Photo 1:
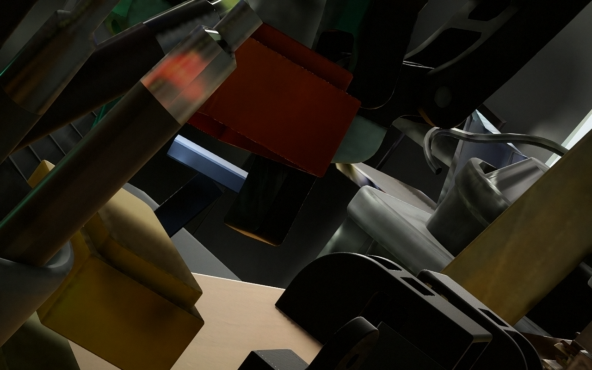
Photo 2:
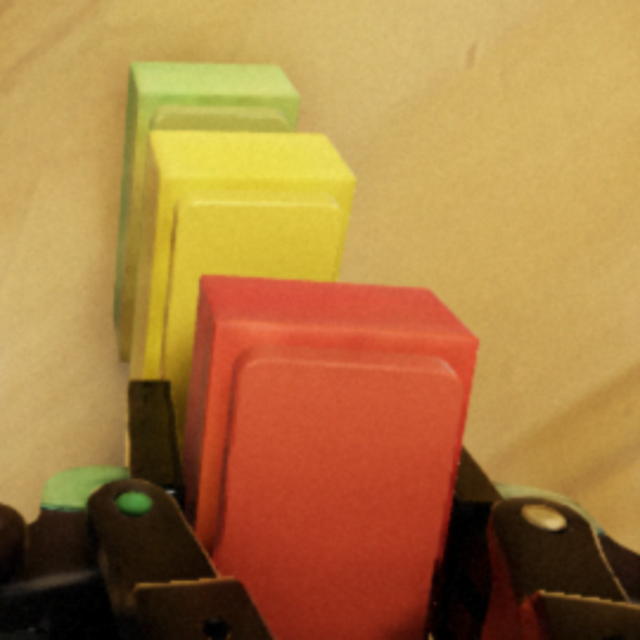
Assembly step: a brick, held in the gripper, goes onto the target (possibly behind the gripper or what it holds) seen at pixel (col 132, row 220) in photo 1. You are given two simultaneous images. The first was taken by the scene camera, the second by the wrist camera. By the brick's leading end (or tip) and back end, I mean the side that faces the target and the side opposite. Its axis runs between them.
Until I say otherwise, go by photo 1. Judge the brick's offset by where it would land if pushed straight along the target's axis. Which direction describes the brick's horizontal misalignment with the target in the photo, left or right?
Right
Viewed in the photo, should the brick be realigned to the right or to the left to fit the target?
Left
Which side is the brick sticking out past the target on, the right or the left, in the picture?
right
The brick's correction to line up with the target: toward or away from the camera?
Away
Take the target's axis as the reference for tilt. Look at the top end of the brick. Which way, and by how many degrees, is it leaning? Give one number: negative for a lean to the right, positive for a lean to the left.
+9°
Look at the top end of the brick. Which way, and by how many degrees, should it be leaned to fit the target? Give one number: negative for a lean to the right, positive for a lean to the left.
-9°
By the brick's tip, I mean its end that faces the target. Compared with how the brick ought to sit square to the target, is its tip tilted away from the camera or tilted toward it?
Toward it
